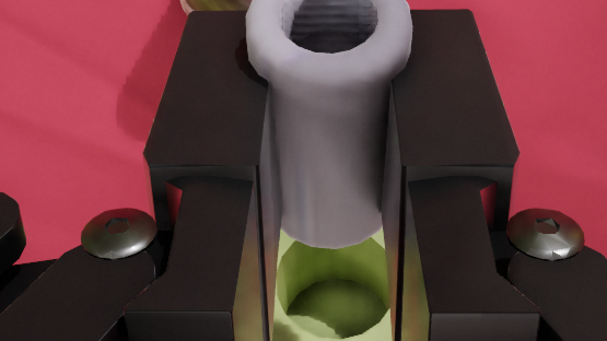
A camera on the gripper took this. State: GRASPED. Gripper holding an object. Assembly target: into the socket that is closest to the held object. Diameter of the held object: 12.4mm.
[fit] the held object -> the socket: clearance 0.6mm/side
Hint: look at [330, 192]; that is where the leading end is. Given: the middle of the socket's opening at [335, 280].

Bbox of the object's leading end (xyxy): [264, 137, 396, 252]
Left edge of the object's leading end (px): [263, 194]
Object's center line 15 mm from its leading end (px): [329, 95]
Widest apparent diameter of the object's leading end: 133 px
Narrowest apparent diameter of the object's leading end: 114 px
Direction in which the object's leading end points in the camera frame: [0.03, 0.66, 0.75]
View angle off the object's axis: 31 degrees
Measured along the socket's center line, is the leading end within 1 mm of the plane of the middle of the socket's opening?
No
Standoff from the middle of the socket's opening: 22 mm
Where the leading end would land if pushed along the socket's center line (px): [334, 295]
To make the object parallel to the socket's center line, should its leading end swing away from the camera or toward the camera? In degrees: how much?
1 degree away
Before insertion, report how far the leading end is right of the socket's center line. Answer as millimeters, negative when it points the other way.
0
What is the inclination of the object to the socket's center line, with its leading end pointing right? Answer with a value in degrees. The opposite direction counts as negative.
-1
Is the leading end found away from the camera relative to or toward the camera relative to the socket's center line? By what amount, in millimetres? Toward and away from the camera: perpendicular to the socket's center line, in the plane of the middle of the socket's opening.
2 mm toward
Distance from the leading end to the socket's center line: 2 mm
